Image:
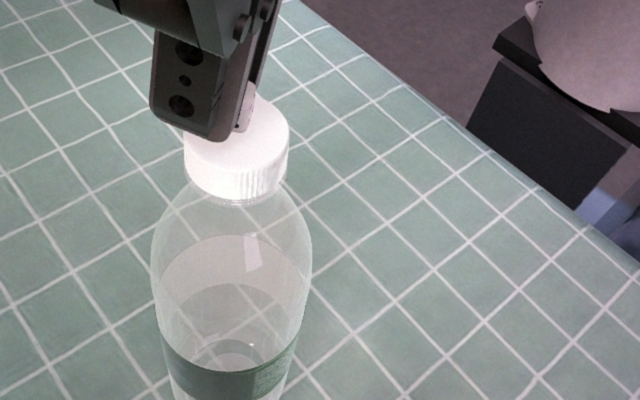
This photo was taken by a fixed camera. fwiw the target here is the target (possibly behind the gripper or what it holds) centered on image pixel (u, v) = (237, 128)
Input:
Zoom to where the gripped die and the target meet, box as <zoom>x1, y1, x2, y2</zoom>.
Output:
<zoom>120, 20, 330, 230</zoom>
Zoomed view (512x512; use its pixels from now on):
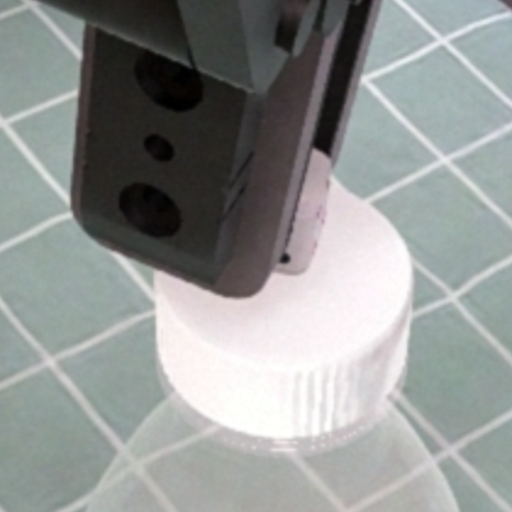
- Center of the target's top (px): (286, 263)
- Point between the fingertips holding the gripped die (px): (215, 156)
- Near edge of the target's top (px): (283, 364)
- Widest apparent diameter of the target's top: 259 px
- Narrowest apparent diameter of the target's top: 190 px
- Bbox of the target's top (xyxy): [155, 172, 413, 363]
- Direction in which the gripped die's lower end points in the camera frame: [-0.18, 0.65, 0.74]
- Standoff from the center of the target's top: 4 mm
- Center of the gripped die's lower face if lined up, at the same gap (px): (287, 240)
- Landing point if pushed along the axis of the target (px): (266, 266)
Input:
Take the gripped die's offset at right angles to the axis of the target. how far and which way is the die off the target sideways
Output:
2 mm left
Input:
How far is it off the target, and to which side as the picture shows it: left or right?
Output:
2 mm to the left
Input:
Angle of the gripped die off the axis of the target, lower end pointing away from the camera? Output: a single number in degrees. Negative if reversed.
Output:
-5
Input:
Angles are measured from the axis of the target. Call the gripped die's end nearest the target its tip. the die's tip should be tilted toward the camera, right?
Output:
no
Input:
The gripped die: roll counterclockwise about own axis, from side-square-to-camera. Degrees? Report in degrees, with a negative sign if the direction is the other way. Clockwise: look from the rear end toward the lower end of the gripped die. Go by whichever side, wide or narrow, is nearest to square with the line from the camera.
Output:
-10
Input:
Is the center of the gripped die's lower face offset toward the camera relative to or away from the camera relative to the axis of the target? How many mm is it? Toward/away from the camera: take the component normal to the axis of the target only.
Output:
Toward, 1 mm
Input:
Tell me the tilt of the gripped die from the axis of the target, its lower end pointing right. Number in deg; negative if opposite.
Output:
-3
